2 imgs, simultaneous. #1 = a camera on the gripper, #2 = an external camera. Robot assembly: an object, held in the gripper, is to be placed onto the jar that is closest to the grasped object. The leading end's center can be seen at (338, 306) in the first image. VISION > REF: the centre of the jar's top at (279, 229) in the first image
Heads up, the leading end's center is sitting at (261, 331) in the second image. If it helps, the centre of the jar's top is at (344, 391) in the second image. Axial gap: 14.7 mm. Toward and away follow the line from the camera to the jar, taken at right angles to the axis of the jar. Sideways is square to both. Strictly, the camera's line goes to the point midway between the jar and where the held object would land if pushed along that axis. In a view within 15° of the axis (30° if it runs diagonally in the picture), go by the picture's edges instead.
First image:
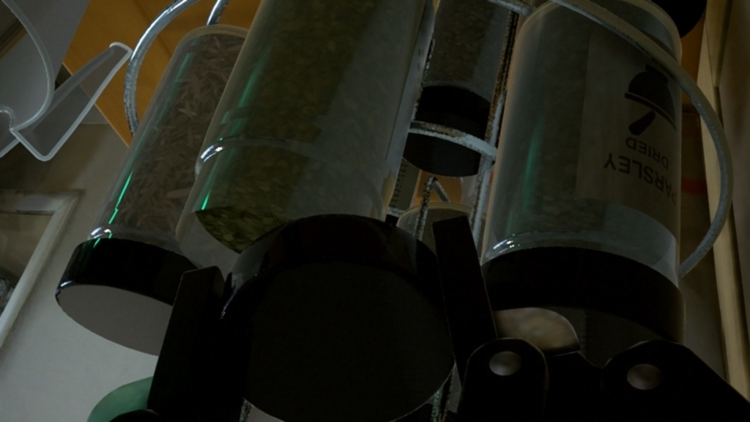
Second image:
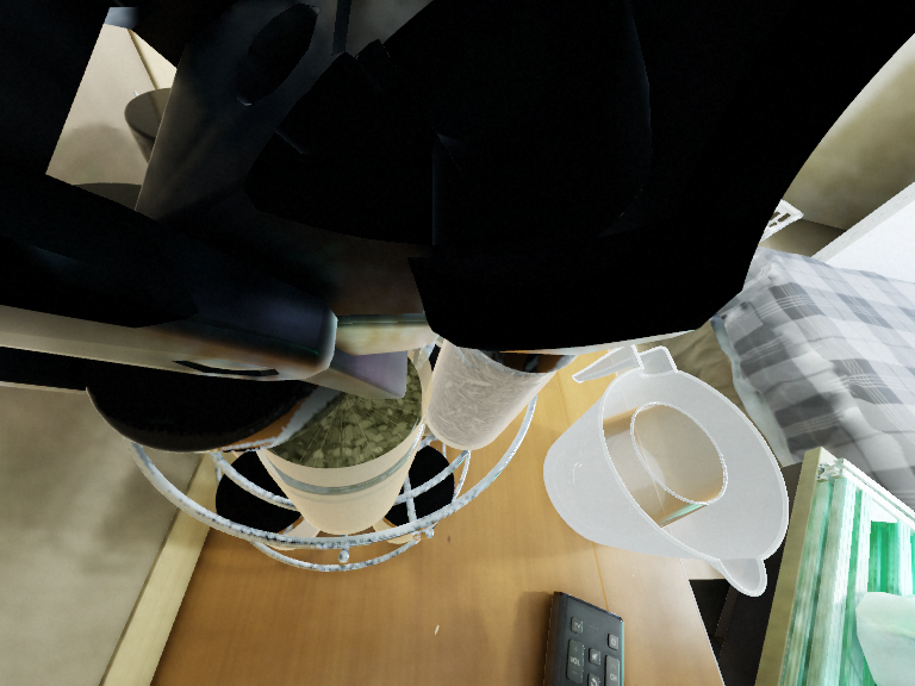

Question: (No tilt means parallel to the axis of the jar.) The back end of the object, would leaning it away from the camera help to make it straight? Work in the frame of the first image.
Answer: Yes

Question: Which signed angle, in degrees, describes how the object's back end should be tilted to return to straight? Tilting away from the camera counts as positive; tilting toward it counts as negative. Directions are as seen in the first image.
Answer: +25.4°

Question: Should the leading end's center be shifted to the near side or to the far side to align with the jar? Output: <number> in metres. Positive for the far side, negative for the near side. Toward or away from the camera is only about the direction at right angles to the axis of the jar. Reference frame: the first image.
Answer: +0.0034

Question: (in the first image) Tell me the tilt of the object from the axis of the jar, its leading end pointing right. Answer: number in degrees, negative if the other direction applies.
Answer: -7.6

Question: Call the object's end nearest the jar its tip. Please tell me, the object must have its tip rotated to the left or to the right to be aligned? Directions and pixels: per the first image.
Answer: To the right.
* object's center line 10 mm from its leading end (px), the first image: (337, 342)
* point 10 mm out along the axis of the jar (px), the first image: (265, 270)
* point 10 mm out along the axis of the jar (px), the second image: (342, 369)
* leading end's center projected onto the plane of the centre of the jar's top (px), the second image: (276, 369)
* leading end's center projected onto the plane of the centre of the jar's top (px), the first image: (355, 243)
